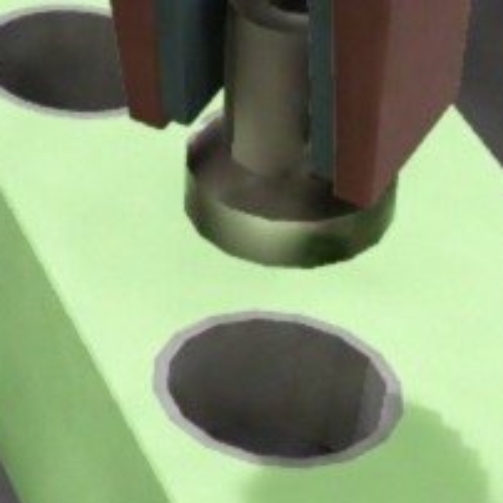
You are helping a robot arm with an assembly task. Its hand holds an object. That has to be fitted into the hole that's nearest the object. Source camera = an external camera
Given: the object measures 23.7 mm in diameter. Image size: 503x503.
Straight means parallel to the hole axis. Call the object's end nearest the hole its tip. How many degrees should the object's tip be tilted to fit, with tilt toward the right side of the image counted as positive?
-4°
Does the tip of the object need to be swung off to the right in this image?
No.
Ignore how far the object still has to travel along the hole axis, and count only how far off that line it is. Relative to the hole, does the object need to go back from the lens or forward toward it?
Forward toward the lens, 4.2 mm.
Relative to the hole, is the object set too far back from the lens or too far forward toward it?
Too far back from the lens, 4.2 mm.
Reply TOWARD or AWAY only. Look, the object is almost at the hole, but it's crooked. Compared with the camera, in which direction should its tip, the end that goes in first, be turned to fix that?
TOWARD
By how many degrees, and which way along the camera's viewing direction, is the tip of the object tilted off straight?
4° away from the camera
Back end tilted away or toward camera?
toward
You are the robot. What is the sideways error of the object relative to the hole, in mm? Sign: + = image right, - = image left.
-2.0 mm
